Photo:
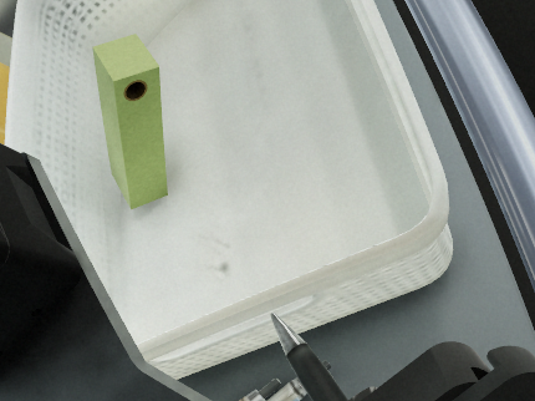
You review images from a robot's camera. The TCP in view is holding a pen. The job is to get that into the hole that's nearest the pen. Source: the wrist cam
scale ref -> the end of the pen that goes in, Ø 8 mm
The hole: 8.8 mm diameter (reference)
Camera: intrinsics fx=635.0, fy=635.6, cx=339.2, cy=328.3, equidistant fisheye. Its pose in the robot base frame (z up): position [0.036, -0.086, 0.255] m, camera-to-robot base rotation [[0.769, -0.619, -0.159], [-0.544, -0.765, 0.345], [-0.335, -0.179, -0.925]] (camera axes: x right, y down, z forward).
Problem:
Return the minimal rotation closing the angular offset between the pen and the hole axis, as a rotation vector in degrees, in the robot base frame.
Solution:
[-1, 0, 0]
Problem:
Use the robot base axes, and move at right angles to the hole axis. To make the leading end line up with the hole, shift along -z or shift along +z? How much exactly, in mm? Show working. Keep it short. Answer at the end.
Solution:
Move right ≈ 2.9 mm, along [0.97, 0.00, -0.24]
Move farther from the camera ≈ 1.9 mm, along [-0.24, 0.00, -0.97]
z: 2.9 × -0.24 + 1.9 × -0.97 = -2.5 mm
So: -z, 2.5 mm
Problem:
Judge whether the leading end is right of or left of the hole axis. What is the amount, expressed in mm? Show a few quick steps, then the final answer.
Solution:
Leading end at (272, 314), hole at (135, 90)
Gap along the axis ≈ 124.2 mm
Pushed straight in, it lands at (128, 91)
Its miss has a component of 6.9 px left
Scale that way ≈ 2.37 px/mm
Offset = 6.9 / 2.37 = 2.9 mm
So: Left, 2.9 mm
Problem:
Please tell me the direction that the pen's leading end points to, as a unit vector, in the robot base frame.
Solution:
[0.00, 1.00, 0.02]
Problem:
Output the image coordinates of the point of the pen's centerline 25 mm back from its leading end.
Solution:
(314, 376)
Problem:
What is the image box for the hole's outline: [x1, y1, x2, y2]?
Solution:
[125, 82, 145, 99]
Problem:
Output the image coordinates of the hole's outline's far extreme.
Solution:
(139, 97)
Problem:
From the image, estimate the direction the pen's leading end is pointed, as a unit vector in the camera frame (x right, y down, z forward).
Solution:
[-0.55, -0.77, 0.33]
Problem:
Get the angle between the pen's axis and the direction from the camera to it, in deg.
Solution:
66°
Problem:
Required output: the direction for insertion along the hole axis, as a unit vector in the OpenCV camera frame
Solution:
[-0.54, -0.76, 0.34]
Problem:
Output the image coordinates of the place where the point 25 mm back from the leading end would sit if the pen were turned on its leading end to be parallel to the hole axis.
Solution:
(313, 376)
